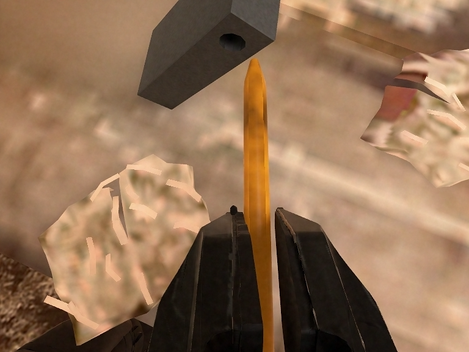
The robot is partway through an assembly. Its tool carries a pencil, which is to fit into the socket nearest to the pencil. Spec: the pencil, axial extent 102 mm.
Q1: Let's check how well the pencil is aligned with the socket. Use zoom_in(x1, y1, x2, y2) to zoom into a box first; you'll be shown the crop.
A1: zoom_in(190, 20, 330, 160)
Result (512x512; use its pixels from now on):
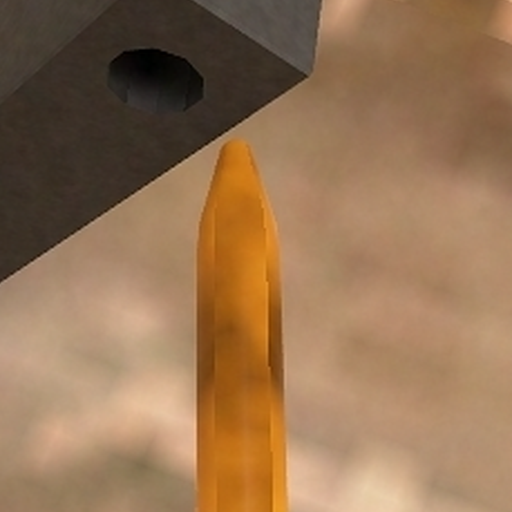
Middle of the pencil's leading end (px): (235, 143)
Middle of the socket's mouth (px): (154, 82)
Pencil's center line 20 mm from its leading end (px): (238, 326)
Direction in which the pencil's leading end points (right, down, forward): [0.01, -0.94, 0.34]
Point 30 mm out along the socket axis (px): (109, 354)
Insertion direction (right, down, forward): [0.14, -0.95, 0.29]
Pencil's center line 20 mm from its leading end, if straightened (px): (209, 330)
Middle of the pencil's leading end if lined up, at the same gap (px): (144, 146)
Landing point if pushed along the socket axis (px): (244, 78)
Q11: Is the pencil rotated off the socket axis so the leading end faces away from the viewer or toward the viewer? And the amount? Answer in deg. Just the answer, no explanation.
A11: Away, 3.5°
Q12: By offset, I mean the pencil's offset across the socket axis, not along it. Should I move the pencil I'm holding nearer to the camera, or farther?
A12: I should move it farther.
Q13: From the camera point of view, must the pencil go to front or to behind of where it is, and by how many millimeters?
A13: To behind, 3 mm
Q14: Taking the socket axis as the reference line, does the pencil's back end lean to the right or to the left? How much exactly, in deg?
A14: Right, 7.4°
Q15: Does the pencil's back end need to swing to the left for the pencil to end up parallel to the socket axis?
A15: Yes
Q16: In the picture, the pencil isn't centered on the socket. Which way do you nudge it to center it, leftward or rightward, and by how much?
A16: Leftward, 9 mm
